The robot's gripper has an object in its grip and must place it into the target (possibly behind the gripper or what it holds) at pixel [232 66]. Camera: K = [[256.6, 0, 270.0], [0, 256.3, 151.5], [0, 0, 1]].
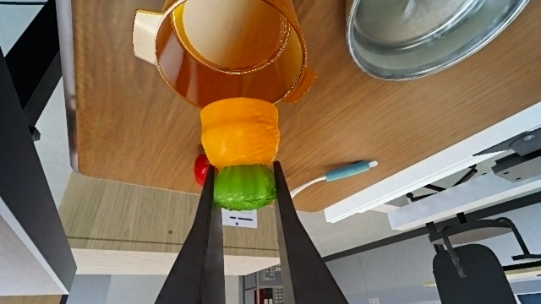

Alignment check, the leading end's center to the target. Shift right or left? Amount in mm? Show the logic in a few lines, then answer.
Leading end at (240, 113), target at (232, 66)
Gap along the axis ≈ 34.5 mm
Pushed straight in, it lands at (240, 67)
Its miss has a component of 7.9 px right
Scale that way ≈ 1.79 px/mm
Offset = 7.9 / 1.79 = 4.4 mm
=> Left, 4.4 mm

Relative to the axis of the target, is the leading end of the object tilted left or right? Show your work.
Leading end at (240, 113)
30 mm back along its center line: (243, 173)
If it were straight, that would be at (240, 166)
The difference has a component of 3.3 px right
At about 2.25 px/mm, that's 3.3 / 2.25 = 1.5 mm
Its tail end leans asin(1.5 / 30) = 3° that way, so its leading end points left
=> Left

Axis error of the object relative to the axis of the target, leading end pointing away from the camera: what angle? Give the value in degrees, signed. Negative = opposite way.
-18

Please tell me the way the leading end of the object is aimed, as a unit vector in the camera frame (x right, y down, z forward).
[-0.07, -0.97, 0.25]
